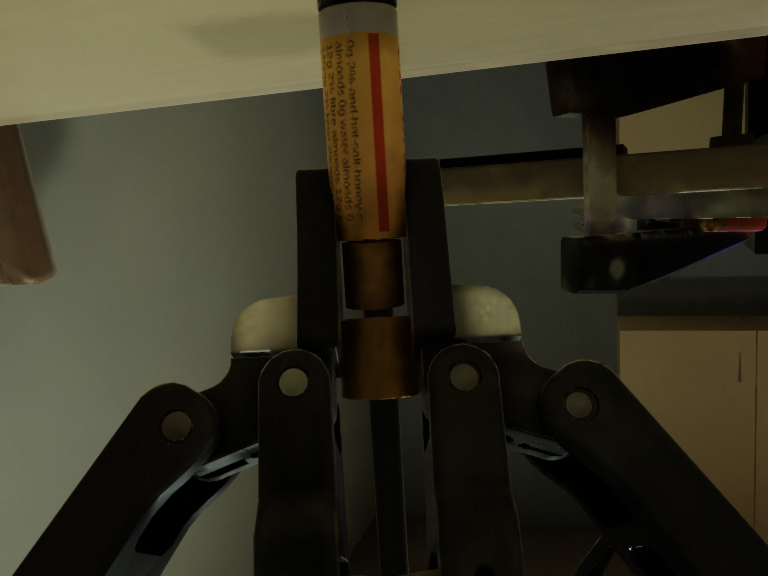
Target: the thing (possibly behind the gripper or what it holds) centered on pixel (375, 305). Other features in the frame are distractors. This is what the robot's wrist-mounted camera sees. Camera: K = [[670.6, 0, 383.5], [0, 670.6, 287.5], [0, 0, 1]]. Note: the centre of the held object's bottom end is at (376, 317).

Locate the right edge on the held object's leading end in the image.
(415, 315)

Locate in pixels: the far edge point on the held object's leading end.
(376, 318)

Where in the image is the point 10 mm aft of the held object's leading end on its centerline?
(379, 368)

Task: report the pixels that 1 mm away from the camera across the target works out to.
0.8

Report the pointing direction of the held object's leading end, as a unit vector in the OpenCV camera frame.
[-0.06, -1.00, 0.06]

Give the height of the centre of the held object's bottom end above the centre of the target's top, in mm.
2.5 mm

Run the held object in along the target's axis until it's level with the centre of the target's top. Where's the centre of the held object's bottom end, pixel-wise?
(375, 305)

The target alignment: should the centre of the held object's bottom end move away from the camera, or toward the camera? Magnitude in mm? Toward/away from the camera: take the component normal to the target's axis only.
Away, 0.2 mm

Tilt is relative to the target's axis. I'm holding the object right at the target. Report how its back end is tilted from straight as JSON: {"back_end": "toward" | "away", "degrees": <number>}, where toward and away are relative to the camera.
{"back_end": "toward", "degrees": 10.9}

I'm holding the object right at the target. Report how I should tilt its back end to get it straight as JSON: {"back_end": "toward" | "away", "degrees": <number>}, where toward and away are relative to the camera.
{"back_end": "away", "degrees": 10.9}
